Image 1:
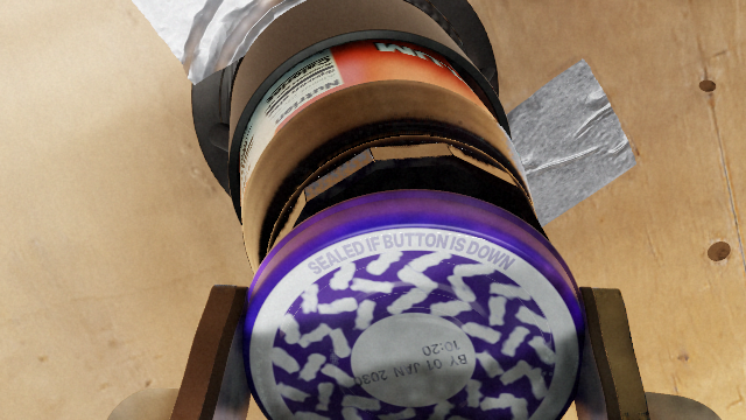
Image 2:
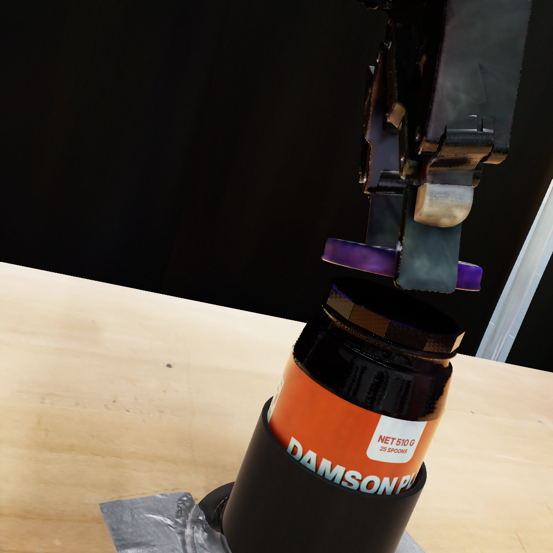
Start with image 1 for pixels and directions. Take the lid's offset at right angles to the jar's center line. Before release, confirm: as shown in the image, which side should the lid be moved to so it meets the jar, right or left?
Right
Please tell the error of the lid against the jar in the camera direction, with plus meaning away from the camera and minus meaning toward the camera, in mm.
+2.4 mm
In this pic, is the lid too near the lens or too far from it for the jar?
Too far
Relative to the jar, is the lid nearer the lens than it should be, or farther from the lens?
Farther
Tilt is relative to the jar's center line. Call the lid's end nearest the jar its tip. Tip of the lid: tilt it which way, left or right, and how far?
11° to the left
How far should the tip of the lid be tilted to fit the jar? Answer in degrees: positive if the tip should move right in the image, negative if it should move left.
-11°
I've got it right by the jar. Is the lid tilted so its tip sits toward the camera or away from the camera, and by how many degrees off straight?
Tip toward the camera, 4°
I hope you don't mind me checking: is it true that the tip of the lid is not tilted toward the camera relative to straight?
No
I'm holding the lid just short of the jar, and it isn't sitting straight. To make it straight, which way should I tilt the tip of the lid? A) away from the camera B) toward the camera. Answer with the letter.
A
